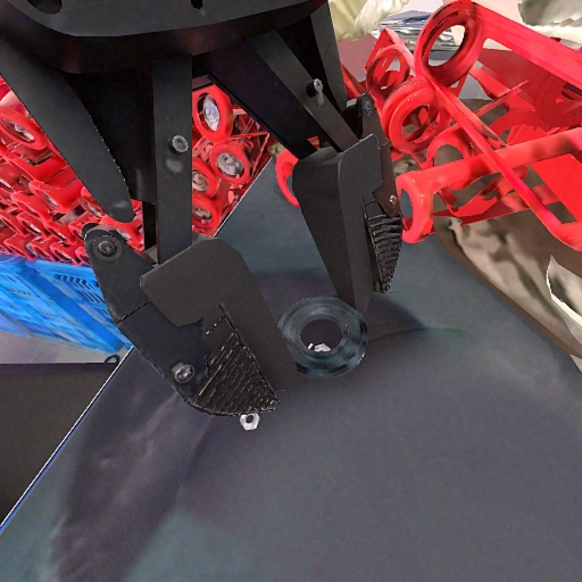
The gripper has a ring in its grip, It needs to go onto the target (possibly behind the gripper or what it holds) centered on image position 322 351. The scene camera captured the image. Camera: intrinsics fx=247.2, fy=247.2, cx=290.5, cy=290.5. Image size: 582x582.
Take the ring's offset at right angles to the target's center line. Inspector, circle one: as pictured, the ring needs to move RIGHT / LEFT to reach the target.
Right

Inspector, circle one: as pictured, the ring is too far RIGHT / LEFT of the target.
Left

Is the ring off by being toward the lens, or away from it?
Away from the lens, 2.4 mm.

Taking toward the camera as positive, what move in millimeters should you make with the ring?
2.4 mm

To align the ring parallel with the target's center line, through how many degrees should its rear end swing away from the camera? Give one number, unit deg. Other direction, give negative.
-1

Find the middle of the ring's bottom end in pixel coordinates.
[321, 336]

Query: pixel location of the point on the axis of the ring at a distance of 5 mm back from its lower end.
[321, 331]

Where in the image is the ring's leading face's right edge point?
[366, 338]

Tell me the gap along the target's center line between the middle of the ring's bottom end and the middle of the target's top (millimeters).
12.1 mm

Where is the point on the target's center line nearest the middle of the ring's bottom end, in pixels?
[323, 340]

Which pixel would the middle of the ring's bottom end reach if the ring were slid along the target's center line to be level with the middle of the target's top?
[320, 347]

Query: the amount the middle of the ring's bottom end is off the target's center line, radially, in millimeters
2.7 mm
